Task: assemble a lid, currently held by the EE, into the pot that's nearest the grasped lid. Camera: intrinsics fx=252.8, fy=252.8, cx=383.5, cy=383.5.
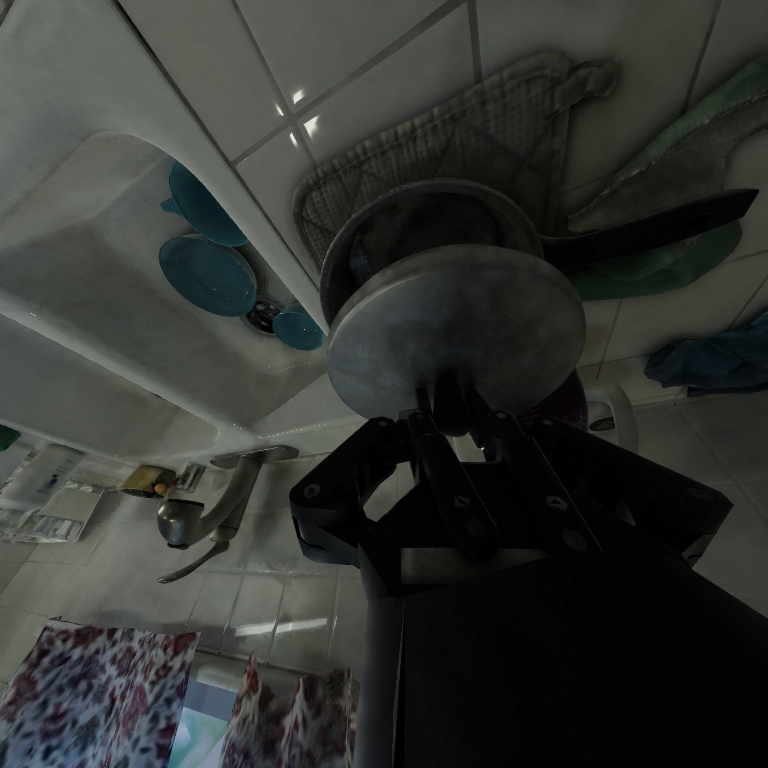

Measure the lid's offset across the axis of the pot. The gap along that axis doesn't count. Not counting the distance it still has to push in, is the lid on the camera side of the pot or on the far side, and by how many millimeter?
On the far side, 10 mm.

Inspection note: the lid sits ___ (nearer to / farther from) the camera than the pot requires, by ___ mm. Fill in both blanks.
Farther from, 10 mm

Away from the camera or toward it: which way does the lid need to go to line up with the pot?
toward

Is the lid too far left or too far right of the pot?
right

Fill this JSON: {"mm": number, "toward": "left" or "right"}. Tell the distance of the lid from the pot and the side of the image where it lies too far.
{"mm": 7, "toward": "right"}

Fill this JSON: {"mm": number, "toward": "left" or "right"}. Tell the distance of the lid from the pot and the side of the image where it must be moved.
{"mm": 7, "toward": "left"}
